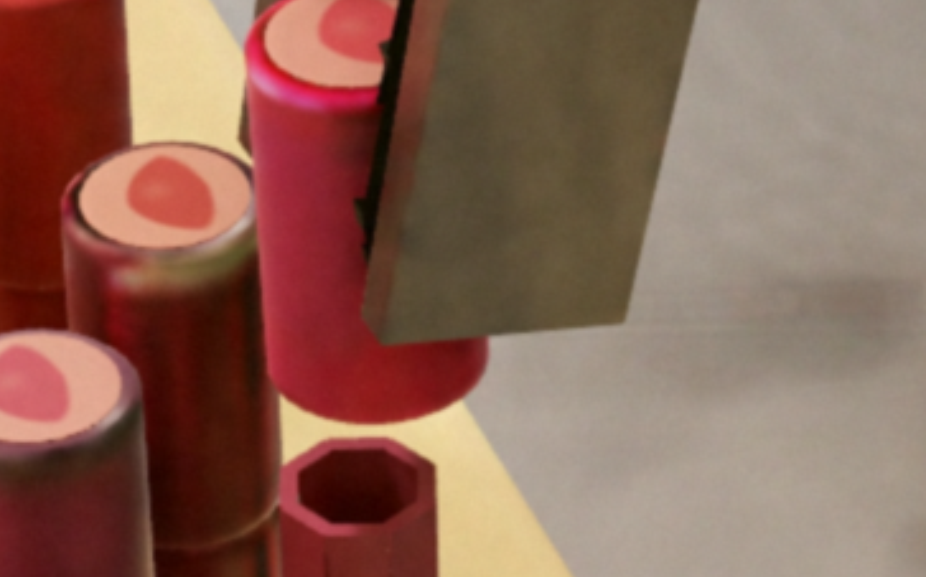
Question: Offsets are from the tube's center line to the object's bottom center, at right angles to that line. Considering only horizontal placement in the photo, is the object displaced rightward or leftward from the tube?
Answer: It's displaced rightward.
